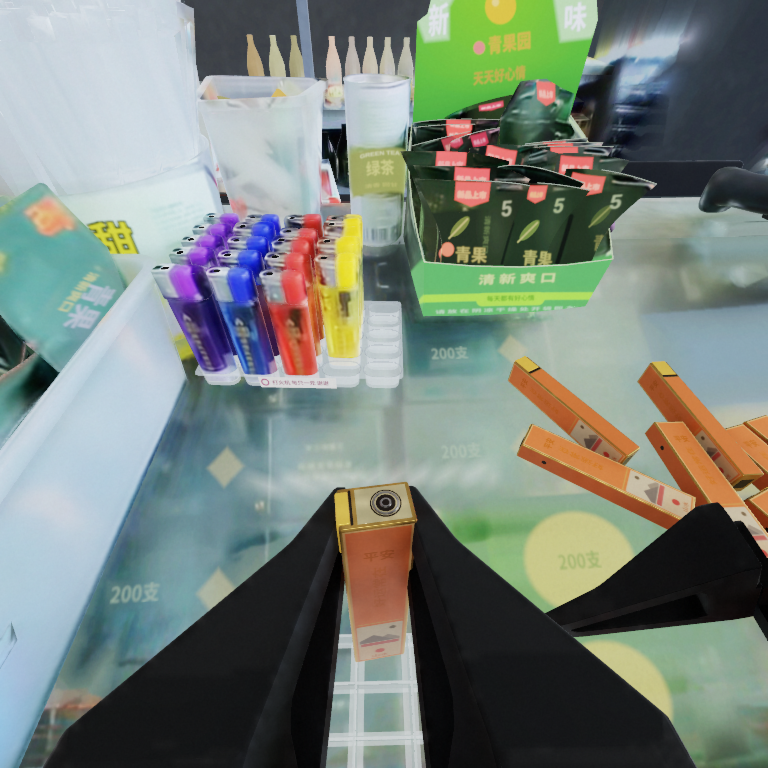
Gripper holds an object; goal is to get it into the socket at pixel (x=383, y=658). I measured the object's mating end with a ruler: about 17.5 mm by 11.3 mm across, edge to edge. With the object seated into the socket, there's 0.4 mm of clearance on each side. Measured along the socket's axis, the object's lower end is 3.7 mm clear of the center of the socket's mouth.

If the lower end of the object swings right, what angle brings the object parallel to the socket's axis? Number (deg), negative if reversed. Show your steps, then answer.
Lower end at [377, 640]
50 mm back along its center line: [376, 571]
If it were straight, that would be at [377, 601]
The difference has a component of 1.6 px left
At about 3.69 px/mm, that's 1.6 / 3.69 = 0.4 mm
Its tail end leans asin(0.4 / 50) = 0° that way
So: 0
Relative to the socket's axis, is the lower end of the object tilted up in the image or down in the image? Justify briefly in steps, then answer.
Lower end at [377, 640]
50 mm back along its center line: [376, 571]
If it were straight, that would be at [377, 601]
The difference has a component of 30.5 px up in the image
At about 4.02 px/mm, that's 30.5 / 4.02 = 7.6 mm
Its tail end leans asin(7.6 / 50) = 9° that way, so its lower end points down in the image
So: Down
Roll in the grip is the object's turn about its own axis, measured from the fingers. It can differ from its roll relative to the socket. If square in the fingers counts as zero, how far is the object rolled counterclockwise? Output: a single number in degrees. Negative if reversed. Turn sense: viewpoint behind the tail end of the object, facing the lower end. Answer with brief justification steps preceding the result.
Across its lower end, its midline runs from [353, 644] to [401, 636]
Square in the fingers, that would run from [353, 641] to [402, 640]
So it's rolled about 8° counterclockwise
So: +8
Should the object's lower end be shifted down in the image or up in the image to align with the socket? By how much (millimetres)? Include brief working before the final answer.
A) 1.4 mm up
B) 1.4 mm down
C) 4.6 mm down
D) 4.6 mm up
Lower end at [377, 640], socket at [383, 658]
Gap along the axis ≈ 3.7 mm
Pushed straight in, it lands at [377, 642]
Its miss has a component of 15.5 px up in the image
Scale that way ≈ 3.34 px/mm
Offset = 15.5 / 3.34 = 4.6 mm
So: C
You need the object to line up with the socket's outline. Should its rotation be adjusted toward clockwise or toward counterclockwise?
It should be adjusted toward clockwise.
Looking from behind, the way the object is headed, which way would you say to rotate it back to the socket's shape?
Clockwise.
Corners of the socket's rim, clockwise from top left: [358, 637], [407, 635], [410, 679], [357, 682]
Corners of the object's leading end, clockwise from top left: [352, 627], [399, 619], [404, 654], [355, 663]
